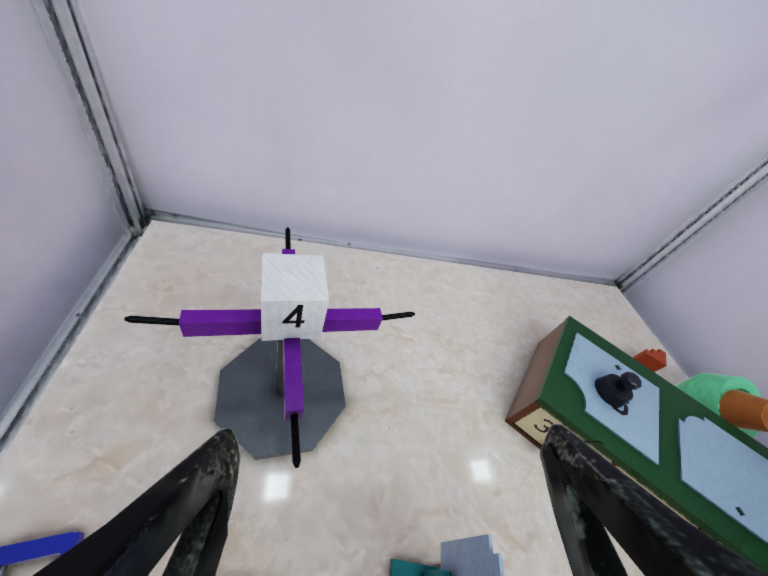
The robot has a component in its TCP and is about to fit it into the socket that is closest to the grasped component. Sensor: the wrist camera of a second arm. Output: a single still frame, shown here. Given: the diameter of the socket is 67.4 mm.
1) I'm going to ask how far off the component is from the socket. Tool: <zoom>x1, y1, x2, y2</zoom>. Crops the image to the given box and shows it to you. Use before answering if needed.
<zoom>668, 360, 768, 460</zoom>
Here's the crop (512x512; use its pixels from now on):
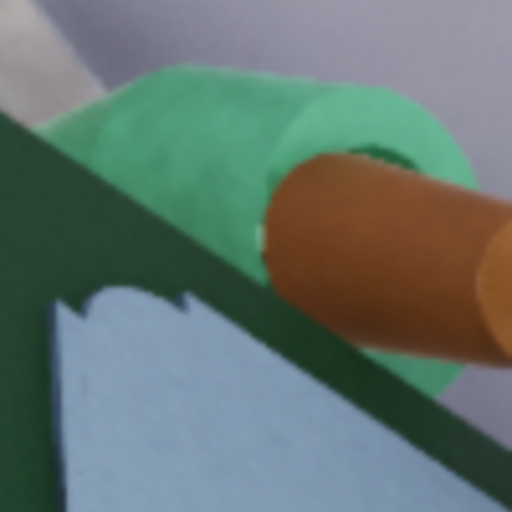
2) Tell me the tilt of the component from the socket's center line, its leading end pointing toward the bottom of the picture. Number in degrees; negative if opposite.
-2
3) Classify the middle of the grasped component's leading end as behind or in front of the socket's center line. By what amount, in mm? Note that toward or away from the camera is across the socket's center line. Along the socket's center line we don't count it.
Unclear from this view: somewhere between 26.0 mm in front and 16.0 mm in front. A closer look or another angle would help.
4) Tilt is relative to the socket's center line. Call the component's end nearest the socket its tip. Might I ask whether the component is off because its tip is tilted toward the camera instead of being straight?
No
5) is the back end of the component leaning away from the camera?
no
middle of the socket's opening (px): (380, 246)
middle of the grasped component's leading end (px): (349, 249)
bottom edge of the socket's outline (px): (378, 349)
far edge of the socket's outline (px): (454, 261)
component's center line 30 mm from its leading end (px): (461, 274)
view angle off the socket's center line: 60°
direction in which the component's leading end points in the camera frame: [-0.08, 0.11, 0.99]
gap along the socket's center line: 4.6 mm
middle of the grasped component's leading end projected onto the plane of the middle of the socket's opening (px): (331, 245)
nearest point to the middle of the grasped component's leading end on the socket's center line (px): (398, 250)
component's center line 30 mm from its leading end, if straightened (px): (471, 274)
